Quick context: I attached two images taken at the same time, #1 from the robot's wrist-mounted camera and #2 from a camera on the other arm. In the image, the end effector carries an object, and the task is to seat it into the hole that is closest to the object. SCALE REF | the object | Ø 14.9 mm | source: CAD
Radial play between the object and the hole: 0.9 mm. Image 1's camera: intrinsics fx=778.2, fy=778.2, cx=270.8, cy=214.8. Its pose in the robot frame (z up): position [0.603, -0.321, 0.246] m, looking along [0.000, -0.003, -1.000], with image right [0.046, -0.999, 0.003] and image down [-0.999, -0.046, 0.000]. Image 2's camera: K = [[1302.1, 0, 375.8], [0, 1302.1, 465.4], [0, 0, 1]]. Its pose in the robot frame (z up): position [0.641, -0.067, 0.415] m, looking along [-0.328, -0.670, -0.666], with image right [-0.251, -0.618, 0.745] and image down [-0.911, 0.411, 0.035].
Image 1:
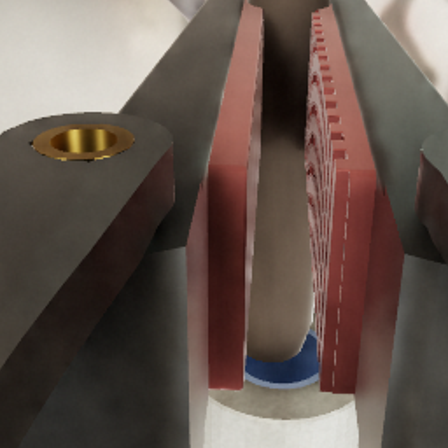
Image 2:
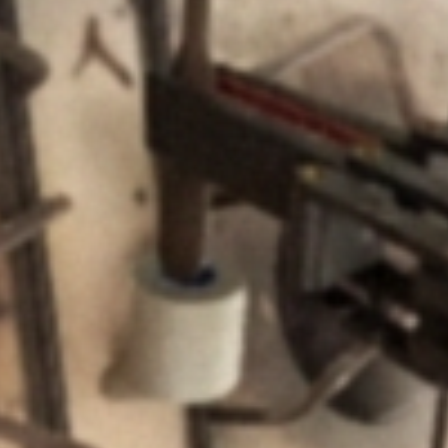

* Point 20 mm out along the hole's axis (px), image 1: (286, 261)
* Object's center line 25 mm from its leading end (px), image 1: (276, 230)
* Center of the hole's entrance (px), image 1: (280, 353)

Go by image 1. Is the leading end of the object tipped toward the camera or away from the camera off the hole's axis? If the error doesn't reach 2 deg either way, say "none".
none

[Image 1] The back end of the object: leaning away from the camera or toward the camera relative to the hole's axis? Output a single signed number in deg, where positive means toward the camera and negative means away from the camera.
0.7
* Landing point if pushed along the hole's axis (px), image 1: (270, 346)
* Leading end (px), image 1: (270, 345)
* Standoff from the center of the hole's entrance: 0.3 mm

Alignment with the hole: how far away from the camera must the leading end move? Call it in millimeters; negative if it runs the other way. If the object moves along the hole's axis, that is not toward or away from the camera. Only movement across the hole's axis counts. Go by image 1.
-1.7

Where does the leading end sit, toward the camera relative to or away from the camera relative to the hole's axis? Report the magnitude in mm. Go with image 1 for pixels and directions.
1.7 mm away
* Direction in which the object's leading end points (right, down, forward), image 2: [-0.15, 0.78, 0.61]
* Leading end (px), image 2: (180, 273)
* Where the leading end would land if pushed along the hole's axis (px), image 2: (180, 273)
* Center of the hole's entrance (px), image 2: (188, 274)

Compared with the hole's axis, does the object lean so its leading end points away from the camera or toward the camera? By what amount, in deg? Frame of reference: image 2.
0.4 deg away

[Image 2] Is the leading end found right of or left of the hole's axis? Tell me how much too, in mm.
2.6 mm left

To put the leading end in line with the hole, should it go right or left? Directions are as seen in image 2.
Right
